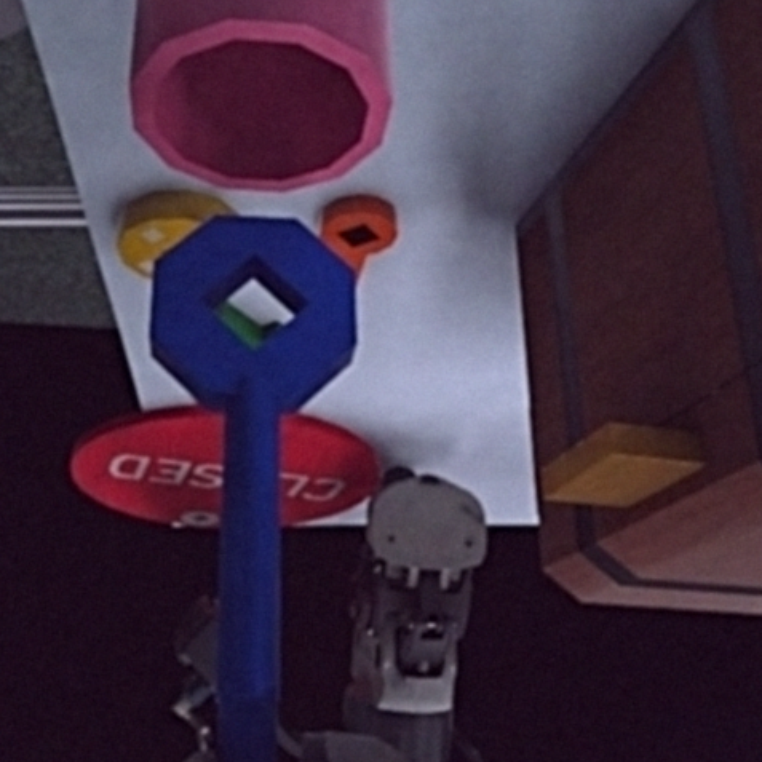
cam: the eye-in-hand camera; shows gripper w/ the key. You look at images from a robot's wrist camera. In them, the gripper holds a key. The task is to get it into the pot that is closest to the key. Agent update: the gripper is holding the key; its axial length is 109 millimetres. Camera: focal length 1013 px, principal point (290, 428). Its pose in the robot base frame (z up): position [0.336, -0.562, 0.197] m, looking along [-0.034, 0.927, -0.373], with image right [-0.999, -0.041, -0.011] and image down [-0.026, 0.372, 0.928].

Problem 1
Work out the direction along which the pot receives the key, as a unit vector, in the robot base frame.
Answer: [0.00, 0.00, -1.00]
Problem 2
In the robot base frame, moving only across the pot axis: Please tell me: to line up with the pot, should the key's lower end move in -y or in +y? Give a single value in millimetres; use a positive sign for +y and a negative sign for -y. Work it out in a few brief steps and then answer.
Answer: Move right ≈ 0.3 mm, along [-1.00, 0.01, 0.00]
Move away from the camera ≈ -4.0 mm, along [0.01, 1.00, 0.00]
y: 0.3 × 0.01 + -4.0 × 1.0 = -4.0 mm
Final answer: -4.0
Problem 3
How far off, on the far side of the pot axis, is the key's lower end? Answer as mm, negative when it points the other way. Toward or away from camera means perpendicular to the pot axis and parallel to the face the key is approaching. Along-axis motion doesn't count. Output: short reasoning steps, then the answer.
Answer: Leading end at (254, 228), pot at (259, 116)
Gap along the axis ≈ 20.9 mm
Pushed straight in, it lands at (257, 131)
Its miss has a component of 14.4 px away from the camera
Scale that way ≈ 3.59 px/mm
Offset = 14.4 / 3.59 = 4.0 mm
Final answer: 4.0
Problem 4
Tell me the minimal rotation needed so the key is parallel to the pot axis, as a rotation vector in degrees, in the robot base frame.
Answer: [-2, 1, 0]
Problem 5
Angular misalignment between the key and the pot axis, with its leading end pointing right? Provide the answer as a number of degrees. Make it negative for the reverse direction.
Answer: -1
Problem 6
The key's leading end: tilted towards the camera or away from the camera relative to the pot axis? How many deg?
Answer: Away, 2°
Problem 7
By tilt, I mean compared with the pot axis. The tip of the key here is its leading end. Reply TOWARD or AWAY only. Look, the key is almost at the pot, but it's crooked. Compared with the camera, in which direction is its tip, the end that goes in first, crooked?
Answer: AWAY
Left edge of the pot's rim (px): (150, 112)
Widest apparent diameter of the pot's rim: 217 px
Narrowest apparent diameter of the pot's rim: 142 px
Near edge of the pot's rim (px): (262, 37)
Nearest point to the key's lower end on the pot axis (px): (257, 215)
